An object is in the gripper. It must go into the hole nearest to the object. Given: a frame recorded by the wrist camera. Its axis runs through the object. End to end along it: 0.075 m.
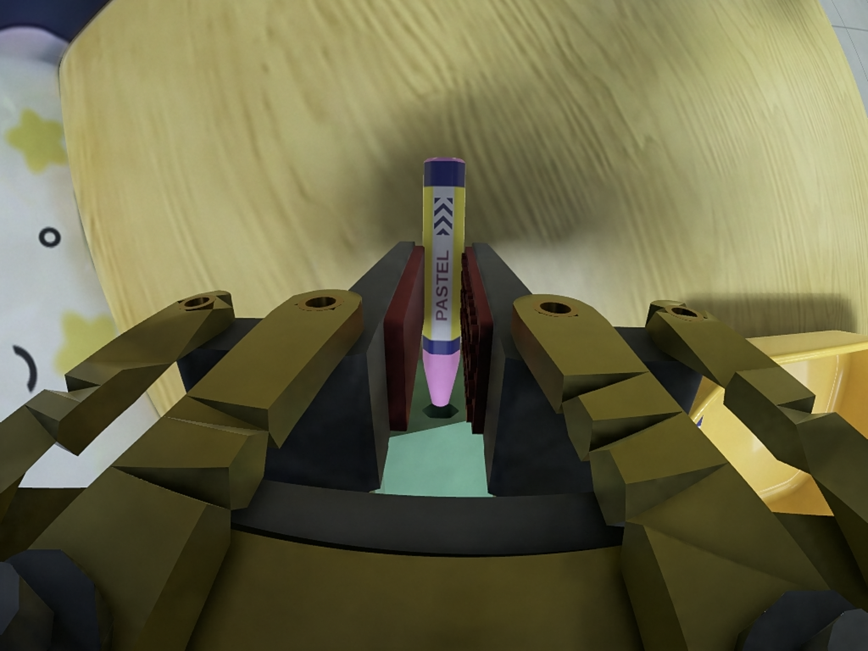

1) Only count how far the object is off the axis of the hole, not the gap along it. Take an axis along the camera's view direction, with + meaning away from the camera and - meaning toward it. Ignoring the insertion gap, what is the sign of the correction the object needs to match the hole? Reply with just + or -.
+
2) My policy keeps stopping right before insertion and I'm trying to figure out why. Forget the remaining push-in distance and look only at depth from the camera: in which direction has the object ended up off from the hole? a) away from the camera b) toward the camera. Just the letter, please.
b
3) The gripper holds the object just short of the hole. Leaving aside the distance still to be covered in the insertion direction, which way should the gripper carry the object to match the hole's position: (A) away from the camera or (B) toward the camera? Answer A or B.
A
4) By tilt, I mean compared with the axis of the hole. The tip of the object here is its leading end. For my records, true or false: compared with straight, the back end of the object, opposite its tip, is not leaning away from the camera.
True
